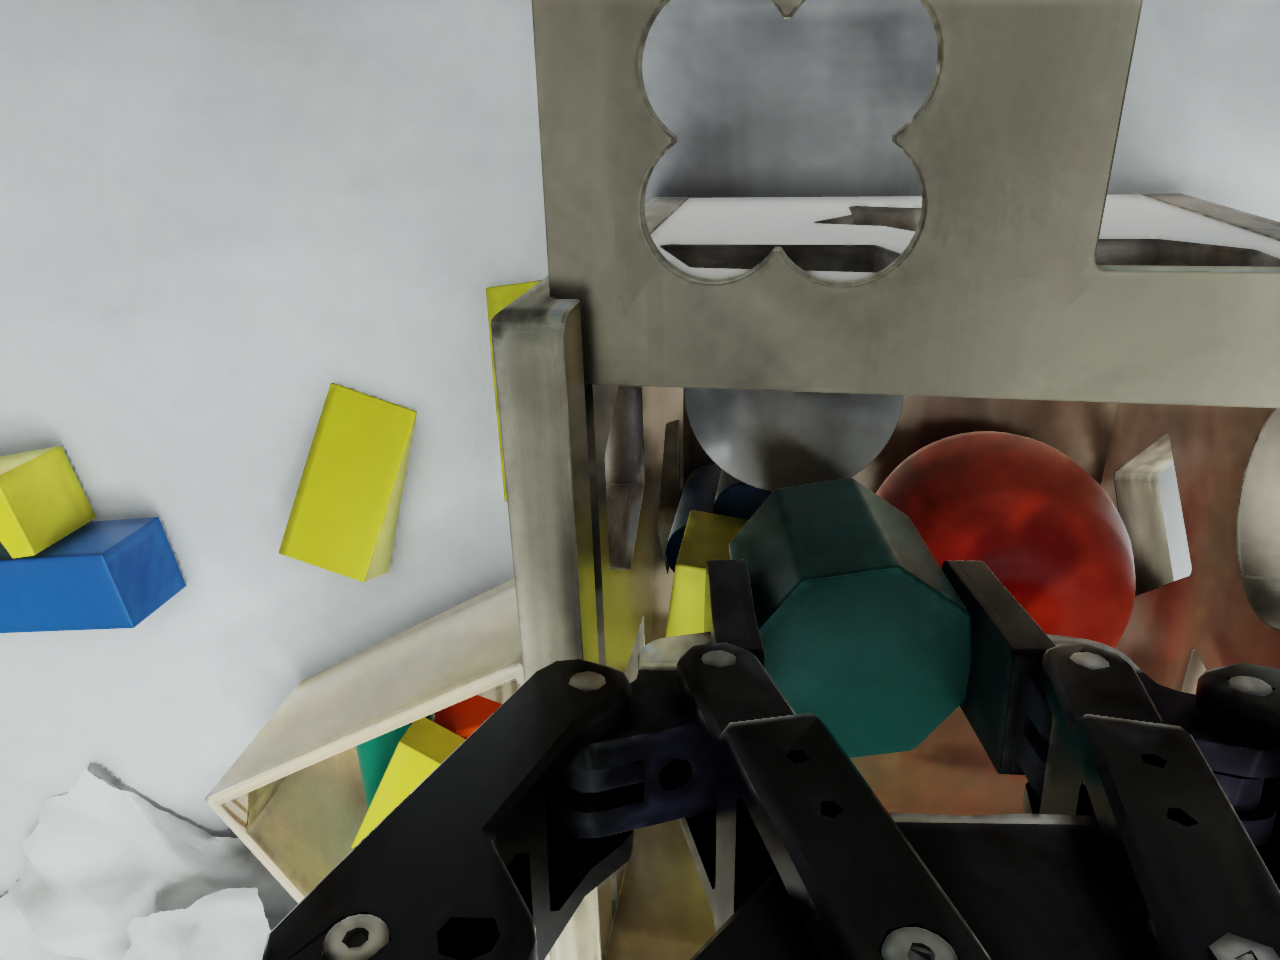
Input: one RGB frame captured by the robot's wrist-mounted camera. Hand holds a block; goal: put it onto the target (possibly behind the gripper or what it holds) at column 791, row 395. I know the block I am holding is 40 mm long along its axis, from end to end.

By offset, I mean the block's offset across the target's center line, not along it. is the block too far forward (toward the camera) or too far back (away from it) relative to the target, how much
too far back, 27.1 mm

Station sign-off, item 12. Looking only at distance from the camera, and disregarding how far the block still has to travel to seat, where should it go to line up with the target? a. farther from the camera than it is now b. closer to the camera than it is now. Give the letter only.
b

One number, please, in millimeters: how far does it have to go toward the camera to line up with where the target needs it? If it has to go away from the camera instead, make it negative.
+27.1 mm

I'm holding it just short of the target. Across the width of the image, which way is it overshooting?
To the right.

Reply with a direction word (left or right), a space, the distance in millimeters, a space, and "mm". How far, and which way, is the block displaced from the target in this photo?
right 6.9 mm

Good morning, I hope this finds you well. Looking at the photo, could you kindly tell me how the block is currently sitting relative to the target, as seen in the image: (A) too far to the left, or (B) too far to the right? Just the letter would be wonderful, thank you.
B

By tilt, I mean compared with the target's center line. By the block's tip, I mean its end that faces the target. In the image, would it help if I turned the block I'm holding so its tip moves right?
Yes

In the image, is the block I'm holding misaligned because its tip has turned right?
No

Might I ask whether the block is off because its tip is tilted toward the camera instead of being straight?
No
